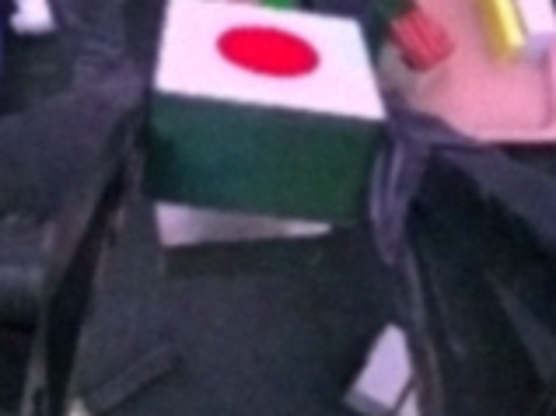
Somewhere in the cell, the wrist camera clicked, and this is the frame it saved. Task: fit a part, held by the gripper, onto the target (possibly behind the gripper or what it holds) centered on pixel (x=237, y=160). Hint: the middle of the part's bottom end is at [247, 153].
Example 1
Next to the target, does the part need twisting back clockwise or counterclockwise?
counterclockwise

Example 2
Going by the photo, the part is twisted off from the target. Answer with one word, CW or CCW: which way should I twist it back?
CCW

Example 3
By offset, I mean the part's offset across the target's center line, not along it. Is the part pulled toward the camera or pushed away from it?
pulled

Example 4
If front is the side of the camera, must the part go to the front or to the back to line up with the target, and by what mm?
To the back, 11.8 mm.

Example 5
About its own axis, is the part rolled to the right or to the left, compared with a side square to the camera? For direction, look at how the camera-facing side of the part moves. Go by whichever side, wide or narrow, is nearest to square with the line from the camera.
Right

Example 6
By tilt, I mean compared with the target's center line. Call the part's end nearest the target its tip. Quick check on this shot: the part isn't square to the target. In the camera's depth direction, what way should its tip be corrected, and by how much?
Away from the camera, 30°

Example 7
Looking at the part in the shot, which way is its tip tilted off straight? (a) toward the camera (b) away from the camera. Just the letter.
a
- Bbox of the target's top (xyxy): [146, 81, 334, 248]
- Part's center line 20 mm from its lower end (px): [266, 59]
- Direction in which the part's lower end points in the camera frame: [-0.16, 0.85, 0.50]
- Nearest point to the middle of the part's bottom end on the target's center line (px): [247, 98]
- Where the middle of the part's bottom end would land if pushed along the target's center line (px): [237, 210]
